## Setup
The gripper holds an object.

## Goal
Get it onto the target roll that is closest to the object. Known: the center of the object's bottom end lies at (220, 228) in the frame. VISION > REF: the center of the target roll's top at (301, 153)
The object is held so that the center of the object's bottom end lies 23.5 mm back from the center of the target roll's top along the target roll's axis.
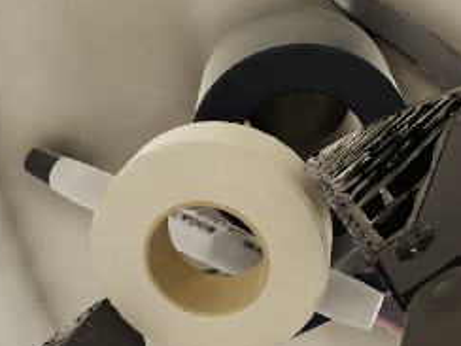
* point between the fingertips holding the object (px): (219, 243)
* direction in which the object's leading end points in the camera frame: [0.19, -0.28, 0.94]
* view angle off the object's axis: 25.8°
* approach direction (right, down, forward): [0.07, -0.45, 0.89]
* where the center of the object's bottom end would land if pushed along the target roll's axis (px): (226, 174)
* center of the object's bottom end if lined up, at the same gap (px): (306, 205)
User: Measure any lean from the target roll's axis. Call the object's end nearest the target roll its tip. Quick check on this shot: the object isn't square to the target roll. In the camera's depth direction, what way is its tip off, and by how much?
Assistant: Away from the camera, 9.9°
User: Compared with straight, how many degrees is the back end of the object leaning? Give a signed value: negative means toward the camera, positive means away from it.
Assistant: -9.9°
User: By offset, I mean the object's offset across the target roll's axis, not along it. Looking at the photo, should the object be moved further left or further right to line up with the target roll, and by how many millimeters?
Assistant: Further right, 18 mm
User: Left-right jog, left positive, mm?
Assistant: -18 mm
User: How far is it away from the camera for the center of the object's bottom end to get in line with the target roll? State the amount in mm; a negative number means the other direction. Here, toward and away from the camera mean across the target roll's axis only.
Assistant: -6
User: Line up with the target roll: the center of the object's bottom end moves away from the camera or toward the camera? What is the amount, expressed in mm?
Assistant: toward, 6 mm
